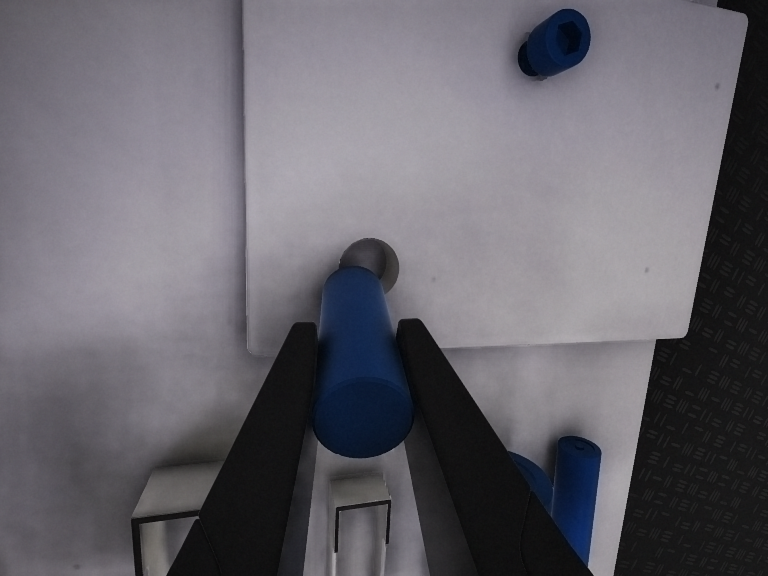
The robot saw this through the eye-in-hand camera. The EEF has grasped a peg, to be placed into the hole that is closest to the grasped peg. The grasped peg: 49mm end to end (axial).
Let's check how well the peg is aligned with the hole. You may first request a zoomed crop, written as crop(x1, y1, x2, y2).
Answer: crop(230, 190, 470, 430)
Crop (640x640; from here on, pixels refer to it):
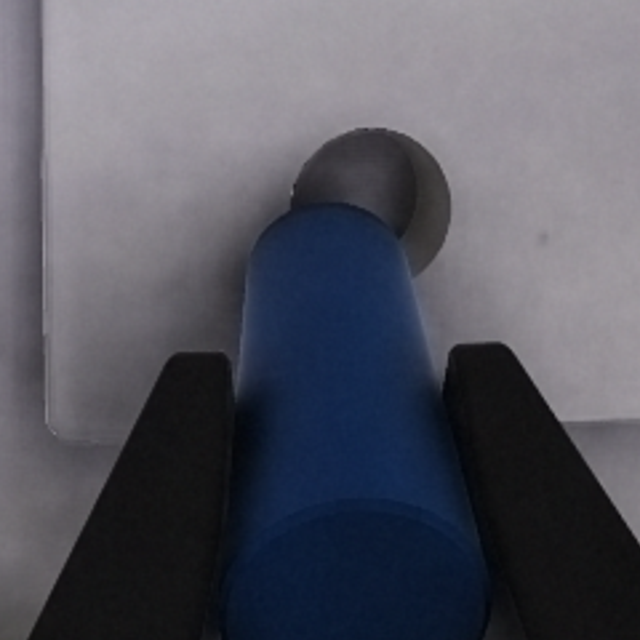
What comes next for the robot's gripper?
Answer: Swing the peg's back end 8° right and 12° up in the image, pivoting on its leading end. Move the peg 0.53 cm right and 0.57 cm up in the image. Then guide it straight in.
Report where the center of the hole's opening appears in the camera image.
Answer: (372, 211)
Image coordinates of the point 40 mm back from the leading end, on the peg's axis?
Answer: (349, 523)
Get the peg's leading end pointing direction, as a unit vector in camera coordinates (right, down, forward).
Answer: [-0.10, -0.39, 0.91]
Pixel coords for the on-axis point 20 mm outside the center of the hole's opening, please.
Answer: (423, 245)
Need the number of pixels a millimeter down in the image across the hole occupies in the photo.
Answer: 9.6
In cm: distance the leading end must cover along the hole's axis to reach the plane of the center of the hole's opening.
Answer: 0.35 cm
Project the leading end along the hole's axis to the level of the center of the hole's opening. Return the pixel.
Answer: (322, 268)
